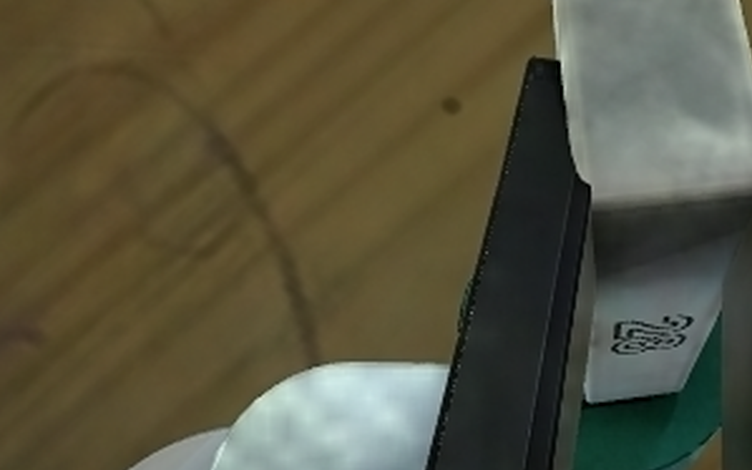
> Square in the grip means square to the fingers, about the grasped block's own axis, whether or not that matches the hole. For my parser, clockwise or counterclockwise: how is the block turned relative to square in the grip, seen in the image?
counterclockwise
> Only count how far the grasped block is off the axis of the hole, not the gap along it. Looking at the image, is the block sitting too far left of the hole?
No
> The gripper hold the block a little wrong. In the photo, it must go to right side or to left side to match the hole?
Left side
